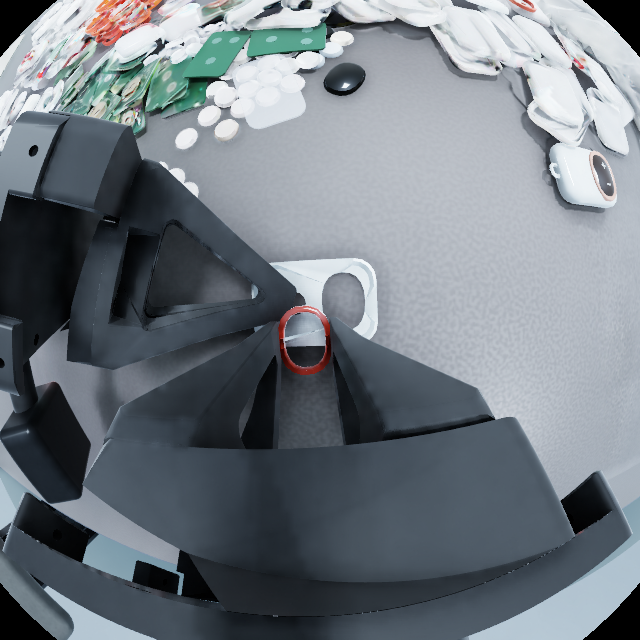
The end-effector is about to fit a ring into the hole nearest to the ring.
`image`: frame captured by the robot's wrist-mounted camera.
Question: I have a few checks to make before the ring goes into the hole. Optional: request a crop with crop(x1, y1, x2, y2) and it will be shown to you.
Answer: crop(230, 230, 470, 470)
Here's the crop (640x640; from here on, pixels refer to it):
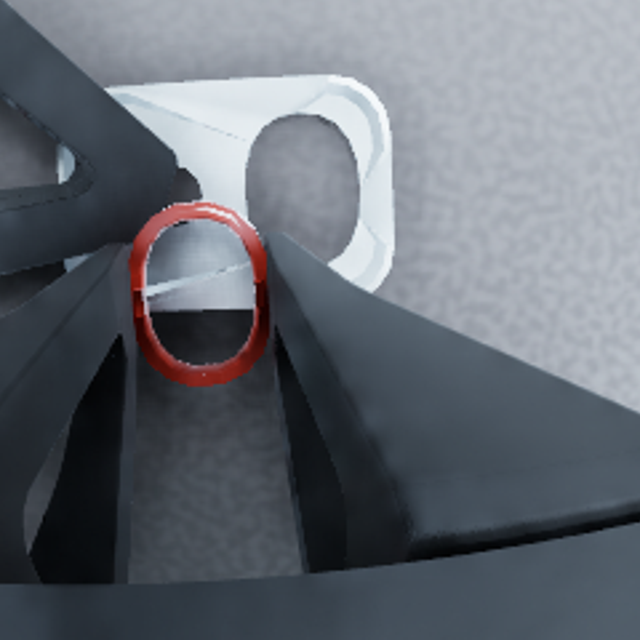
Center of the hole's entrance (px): (222, 195)
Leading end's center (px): (200, 292)
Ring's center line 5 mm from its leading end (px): (199, 298)
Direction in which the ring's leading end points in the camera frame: [-0.02, -0.10, 0.99]
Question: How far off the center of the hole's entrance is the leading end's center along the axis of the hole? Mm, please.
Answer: Hard to tell from nearly end-on: roughly 0 to 6 mm. A look from the side would help.
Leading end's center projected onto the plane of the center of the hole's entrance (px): (202, 289)
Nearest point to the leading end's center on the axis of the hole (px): (220, 195)
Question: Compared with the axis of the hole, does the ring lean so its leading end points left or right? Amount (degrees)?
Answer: 5° left
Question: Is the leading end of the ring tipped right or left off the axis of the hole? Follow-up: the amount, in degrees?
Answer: 5° left
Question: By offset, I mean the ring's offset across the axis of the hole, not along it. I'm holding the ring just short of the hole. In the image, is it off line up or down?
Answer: down
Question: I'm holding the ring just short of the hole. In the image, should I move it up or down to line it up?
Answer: up
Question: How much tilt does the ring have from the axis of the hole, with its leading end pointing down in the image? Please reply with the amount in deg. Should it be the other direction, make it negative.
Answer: -1
